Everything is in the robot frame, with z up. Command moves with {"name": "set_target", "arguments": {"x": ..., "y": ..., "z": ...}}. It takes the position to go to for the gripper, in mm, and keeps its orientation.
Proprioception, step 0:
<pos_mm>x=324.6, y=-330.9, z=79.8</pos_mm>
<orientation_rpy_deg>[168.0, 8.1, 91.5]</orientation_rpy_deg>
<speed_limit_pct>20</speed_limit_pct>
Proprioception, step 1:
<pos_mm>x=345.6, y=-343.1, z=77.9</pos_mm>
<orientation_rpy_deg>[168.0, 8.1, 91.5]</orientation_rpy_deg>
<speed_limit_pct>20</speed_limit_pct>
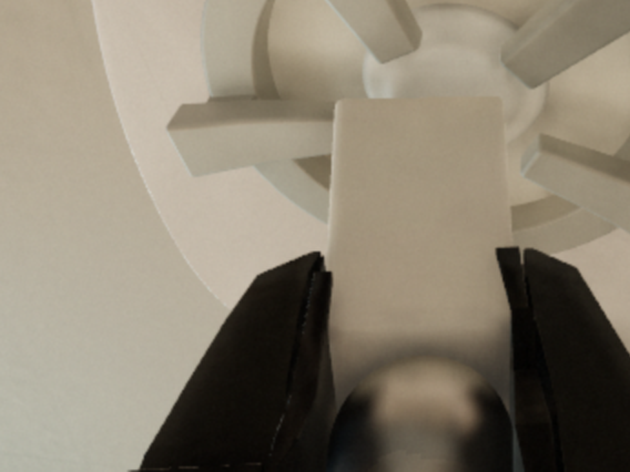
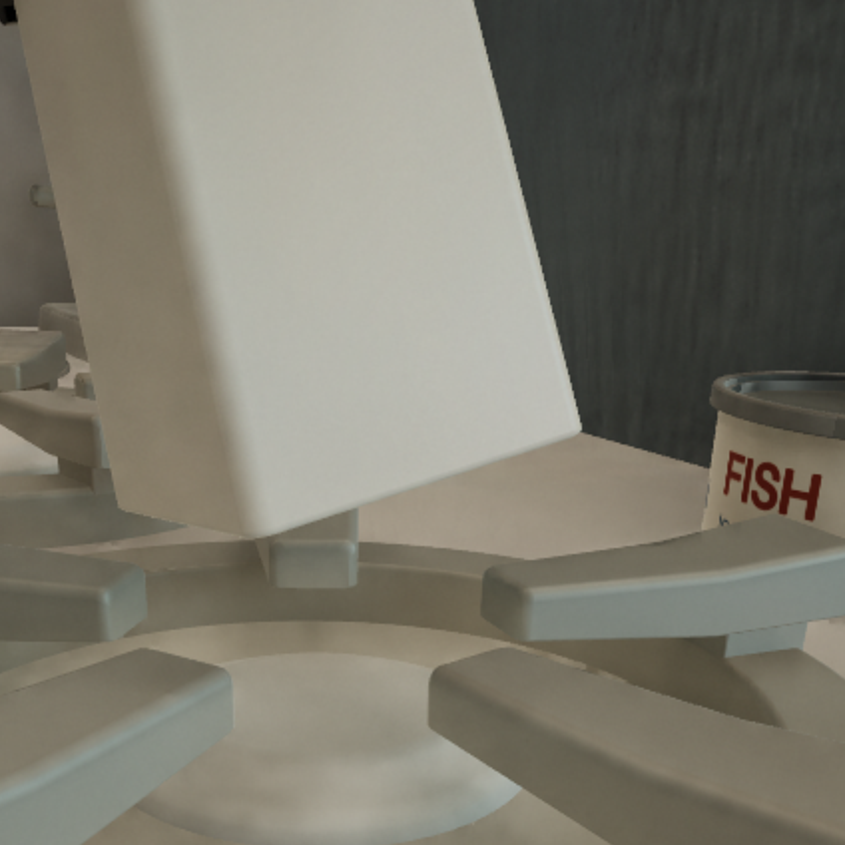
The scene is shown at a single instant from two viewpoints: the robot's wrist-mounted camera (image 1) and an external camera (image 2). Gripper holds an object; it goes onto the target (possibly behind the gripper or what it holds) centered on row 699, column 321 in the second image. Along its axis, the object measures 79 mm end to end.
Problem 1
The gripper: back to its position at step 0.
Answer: {"name": "set_target", "arguments": {"x": 324.6, "y": -330.9, "z": 79.8}}
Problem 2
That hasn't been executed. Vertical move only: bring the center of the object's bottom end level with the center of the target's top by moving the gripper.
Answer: {"name": "set_target", "arguments": {"x": 345.6, "y": -343.1, "z": 51.6}}
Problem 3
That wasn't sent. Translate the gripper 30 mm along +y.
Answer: {"name": "set_target", "arguments": {"x": 345.6, "y": -313.1, "z": 77.9}}
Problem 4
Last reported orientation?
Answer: [168.0, 8.1, 91.5]
